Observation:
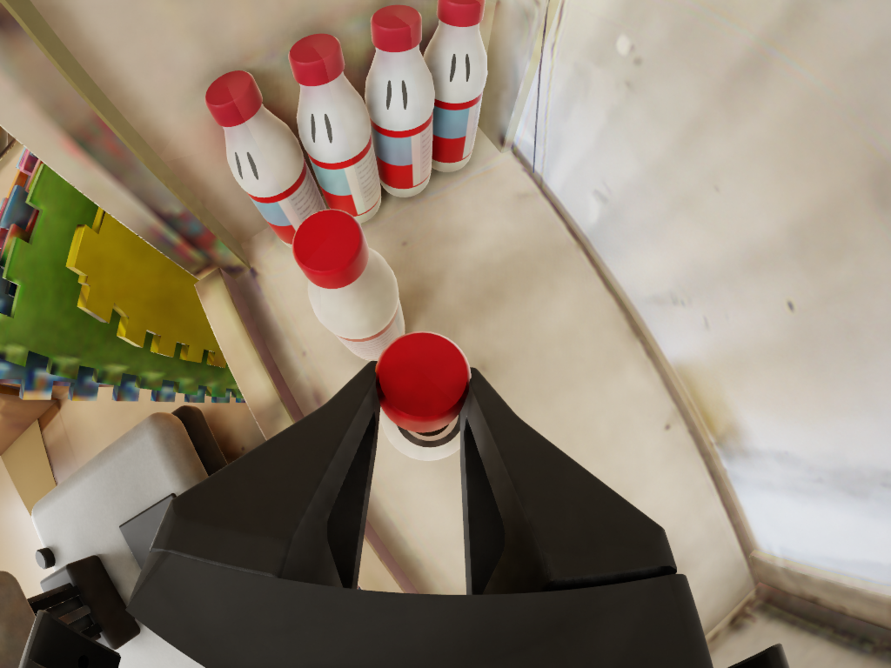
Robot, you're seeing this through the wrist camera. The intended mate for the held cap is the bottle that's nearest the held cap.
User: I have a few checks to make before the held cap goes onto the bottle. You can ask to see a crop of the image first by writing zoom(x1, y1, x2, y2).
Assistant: zoom(320, 290, 500, 470)
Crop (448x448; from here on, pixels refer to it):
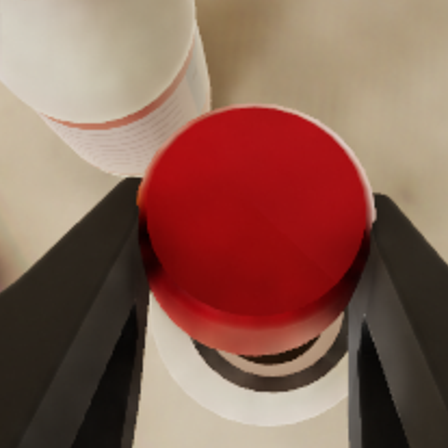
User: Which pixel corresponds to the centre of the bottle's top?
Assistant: [272, 304]
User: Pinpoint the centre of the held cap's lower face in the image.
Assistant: [252, 247]
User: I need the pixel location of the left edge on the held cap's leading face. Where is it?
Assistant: [142, 245]
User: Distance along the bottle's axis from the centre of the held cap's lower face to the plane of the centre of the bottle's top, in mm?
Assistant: Can't tell exactly when looking along the axis: about 0 to 9 mm. A side view would help.
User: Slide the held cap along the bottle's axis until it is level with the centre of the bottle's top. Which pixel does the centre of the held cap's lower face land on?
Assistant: [253, 251]
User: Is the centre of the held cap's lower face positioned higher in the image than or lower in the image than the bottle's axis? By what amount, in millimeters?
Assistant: higher, 6.4 mm
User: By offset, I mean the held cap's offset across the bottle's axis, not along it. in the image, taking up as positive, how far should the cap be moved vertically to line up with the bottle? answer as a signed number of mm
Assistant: -6.4 mm
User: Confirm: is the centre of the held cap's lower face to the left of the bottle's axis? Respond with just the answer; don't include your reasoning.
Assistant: yes
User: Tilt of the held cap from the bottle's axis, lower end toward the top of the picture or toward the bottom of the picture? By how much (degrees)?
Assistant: down, 12°
